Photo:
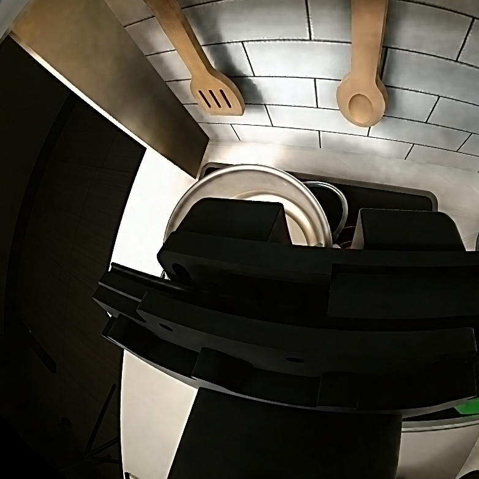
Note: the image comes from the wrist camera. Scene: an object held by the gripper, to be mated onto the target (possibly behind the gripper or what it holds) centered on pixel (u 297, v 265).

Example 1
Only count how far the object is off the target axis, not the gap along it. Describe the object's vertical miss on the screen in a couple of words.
Too far up

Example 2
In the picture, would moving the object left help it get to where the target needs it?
No

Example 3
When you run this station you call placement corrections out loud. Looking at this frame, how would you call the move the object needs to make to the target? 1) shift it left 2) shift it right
2
